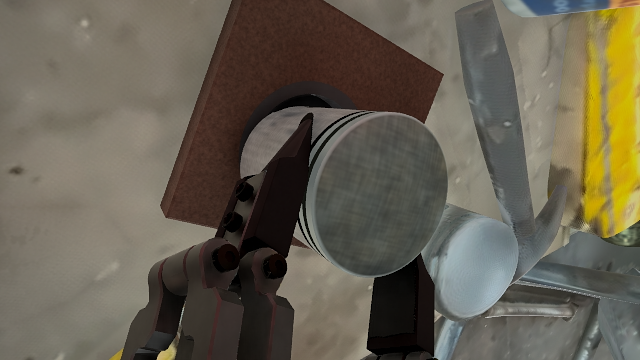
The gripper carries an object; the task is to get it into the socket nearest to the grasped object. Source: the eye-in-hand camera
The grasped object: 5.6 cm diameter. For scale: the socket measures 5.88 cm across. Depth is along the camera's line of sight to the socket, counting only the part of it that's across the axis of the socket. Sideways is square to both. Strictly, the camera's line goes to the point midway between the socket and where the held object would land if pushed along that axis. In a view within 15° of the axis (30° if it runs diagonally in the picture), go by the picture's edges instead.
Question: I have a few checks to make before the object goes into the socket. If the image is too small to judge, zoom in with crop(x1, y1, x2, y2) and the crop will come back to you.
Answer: crop(70, 0, 420, 350)
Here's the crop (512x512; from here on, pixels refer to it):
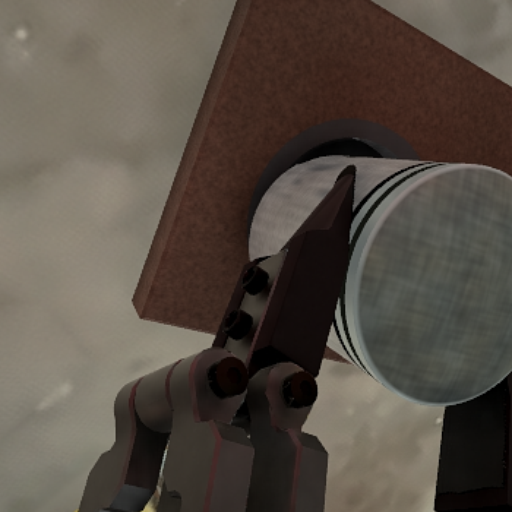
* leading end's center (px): (332, 242)
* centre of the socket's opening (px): (348, 225)
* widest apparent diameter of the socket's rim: 173 px
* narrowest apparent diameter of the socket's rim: 152 px
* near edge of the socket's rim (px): (274, 190)
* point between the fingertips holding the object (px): (421, 238)
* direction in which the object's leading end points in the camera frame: [-0.48, -0.18, 0.86]
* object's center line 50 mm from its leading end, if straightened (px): (415, 284)
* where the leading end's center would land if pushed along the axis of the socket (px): (323, 238)

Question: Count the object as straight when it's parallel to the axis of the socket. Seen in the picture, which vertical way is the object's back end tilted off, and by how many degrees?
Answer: Up, 3°

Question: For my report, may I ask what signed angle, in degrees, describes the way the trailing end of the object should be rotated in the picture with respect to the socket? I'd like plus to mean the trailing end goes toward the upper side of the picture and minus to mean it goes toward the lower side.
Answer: -3°

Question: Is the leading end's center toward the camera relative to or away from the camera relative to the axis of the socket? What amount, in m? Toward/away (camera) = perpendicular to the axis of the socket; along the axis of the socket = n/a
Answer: toward, 0.0067 m

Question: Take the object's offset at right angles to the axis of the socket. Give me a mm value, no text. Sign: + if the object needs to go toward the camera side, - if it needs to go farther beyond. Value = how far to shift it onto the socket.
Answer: -6.7

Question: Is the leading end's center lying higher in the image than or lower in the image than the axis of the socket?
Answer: lower

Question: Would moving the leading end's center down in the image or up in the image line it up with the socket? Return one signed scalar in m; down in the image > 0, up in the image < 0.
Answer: -0.0074
